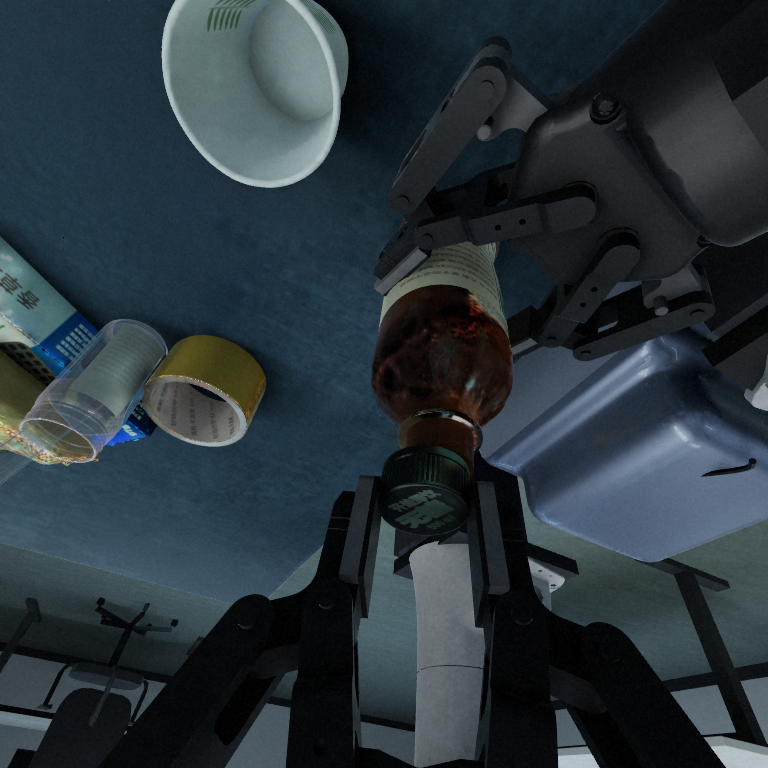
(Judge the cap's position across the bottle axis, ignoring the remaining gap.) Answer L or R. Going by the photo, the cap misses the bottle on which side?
L

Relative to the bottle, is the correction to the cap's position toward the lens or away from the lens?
Away from the lens

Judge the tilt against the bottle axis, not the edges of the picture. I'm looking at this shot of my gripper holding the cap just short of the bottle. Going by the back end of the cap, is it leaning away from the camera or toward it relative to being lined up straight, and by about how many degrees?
Toward the camera, 4°
